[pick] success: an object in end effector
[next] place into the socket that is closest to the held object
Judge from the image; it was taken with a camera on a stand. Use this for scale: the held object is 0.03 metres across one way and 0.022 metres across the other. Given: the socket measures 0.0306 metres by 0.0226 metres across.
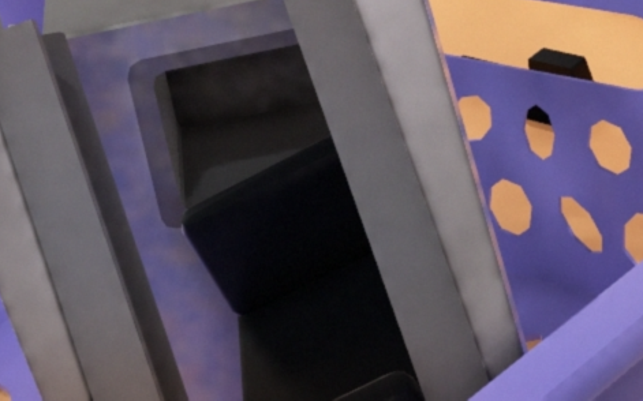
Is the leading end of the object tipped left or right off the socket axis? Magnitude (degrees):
Right, 1°

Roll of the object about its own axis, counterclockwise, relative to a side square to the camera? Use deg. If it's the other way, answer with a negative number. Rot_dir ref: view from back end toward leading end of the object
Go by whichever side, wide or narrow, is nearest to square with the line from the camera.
22

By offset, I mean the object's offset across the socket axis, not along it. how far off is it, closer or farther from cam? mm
farther, 13.2 mm

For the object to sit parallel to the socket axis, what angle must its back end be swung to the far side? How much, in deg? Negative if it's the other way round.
1

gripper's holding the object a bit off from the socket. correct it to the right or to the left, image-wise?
to the left

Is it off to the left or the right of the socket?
right

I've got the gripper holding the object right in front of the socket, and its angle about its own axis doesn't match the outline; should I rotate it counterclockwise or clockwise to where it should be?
Rotate it 17° clockwise.

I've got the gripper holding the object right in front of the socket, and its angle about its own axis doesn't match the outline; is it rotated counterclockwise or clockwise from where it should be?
It's rotated 17° counterclockwise from where it should be.
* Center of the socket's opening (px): (270,122)
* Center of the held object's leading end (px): (303,222)
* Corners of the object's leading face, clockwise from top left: (176,209), (360,115), (430,235), (249,325)
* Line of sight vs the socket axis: 25°
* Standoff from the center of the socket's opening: 7.0 mm
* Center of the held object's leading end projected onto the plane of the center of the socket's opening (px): (300,200)
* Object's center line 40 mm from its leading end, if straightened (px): (326,363)
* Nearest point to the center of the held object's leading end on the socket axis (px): (273,143)
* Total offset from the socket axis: 13.4 mm
